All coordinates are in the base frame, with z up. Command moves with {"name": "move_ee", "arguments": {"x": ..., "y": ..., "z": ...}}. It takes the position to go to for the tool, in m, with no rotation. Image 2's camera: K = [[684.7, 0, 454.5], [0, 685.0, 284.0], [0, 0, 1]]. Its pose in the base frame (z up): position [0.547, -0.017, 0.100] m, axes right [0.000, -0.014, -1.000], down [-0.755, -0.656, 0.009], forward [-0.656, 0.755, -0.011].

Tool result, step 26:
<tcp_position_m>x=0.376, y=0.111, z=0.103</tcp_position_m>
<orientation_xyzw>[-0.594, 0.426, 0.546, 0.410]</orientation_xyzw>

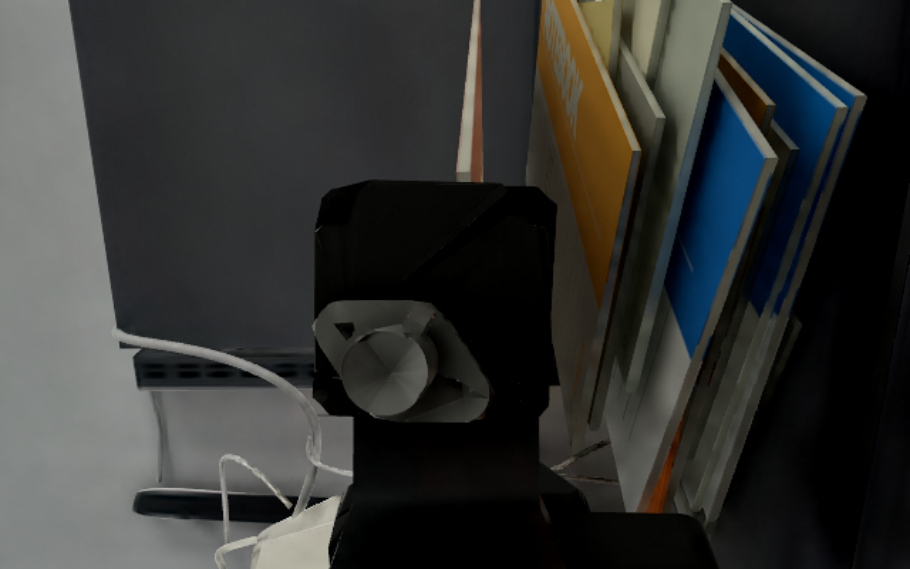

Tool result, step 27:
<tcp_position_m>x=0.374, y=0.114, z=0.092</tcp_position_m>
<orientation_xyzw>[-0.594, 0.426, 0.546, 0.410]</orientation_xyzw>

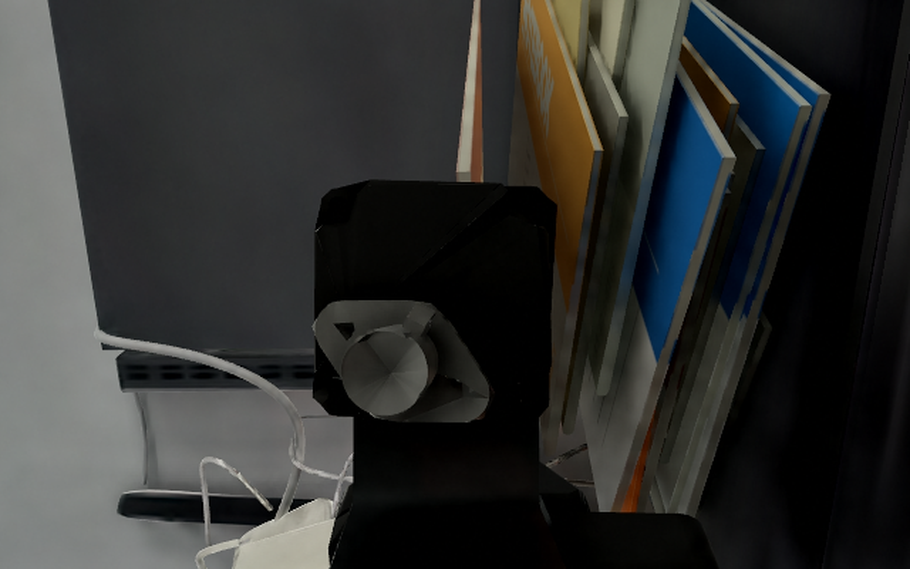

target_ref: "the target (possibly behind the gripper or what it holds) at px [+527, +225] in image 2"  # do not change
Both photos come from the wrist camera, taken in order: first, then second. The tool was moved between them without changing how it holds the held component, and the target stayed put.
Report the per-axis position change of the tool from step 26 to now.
x=-0.002, y=0.003, z=-0.011
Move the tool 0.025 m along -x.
{"name": "move_ee", "arguments": {"x": 0.349, "y": 0.114, "z": 0.092}}
